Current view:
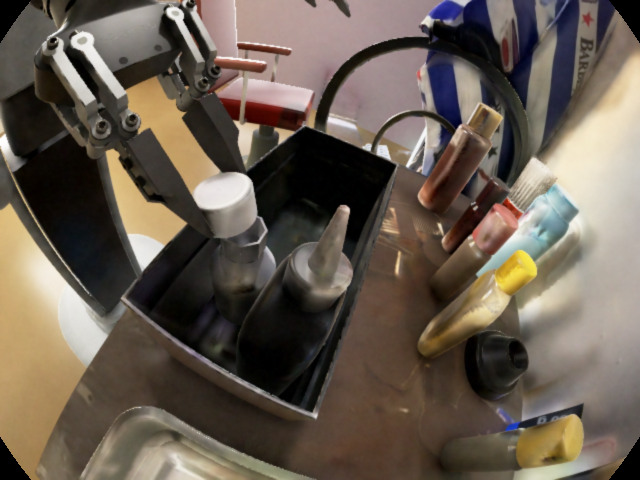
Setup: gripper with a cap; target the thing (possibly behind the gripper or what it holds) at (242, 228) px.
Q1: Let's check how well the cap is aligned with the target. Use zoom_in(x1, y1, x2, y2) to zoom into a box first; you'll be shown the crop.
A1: zoom_in(170, 150, 290, 270)
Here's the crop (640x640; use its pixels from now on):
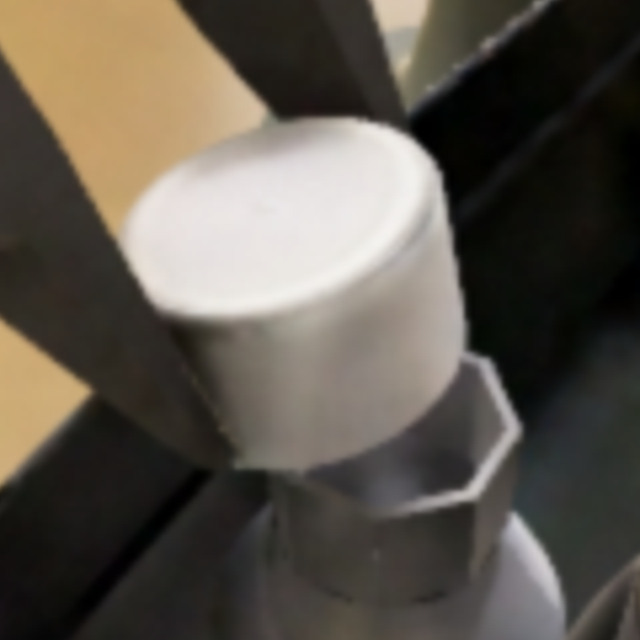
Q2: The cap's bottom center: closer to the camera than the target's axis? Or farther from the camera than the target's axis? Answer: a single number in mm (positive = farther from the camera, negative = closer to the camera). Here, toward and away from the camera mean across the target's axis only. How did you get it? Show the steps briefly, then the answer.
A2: Bottom at [311, 357], target at [389, 417]
Gap along the axis ≈ 6.3 mm
Pushed straight on, it lands at [313, 399]
Its miss has a component of 19.4 px farther from the camera
Scale that way ≈ 7.05 px/mm
Offset = 19.4 / 7.05 = 2.8 mm
=> 2.8
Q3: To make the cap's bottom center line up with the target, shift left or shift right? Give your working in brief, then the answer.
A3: Bottom at [311, 357], target at [389, 417]
Gap along the axis ≈ 6.3 mm
Pushed straight on, it lands at [313, 399]
Its miss has a component of 75.9 px left
Scale that way ≈ 9.44 px/mm
Offset = 75.9 / 9.44 = 8.0 mm
=> Right
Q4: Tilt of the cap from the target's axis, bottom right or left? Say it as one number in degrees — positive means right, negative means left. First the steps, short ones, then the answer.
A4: Bottom at [311, 357]
10 mm back along its center line: [287, 282]
If it were straight, that would be at [310, 283]
The difference has a component of 22.8 px left
At about 10.16 px/mm, that's 22.8 / 10.16 = 2.2 mm
Its back end leans asin(2.2 / 10) = 13° that way, so its bottom points right
=> 13
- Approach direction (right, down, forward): [-0.23, 0.64, 0.73]
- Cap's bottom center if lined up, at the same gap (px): [390, 375]
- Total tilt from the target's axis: 13 degrees
